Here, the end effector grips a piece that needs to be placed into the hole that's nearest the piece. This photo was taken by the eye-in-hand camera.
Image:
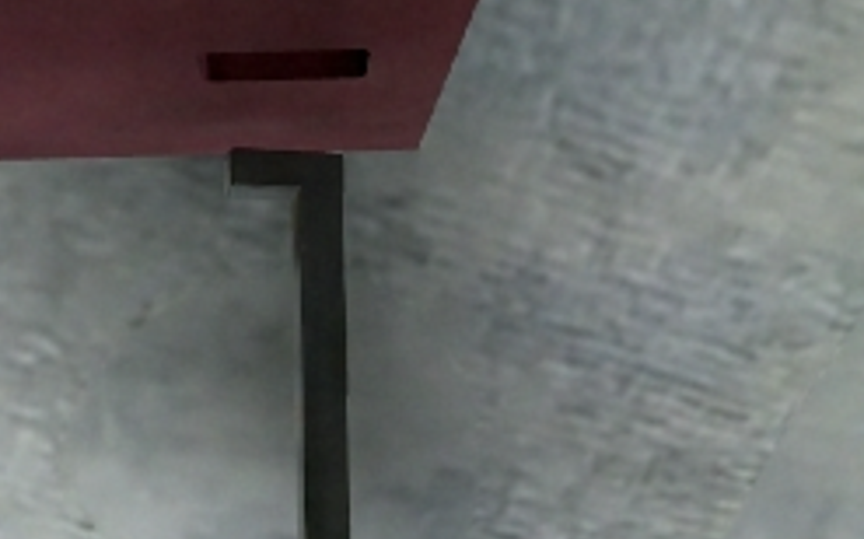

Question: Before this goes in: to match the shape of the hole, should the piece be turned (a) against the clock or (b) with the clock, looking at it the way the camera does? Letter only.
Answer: a
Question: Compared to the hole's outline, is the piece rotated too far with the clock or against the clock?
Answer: with
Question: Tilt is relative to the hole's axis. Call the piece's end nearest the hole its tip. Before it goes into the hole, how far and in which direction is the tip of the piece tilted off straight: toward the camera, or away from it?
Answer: 7° away from the camera
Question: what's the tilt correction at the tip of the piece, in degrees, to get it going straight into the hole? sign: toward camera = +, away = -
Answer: +7°
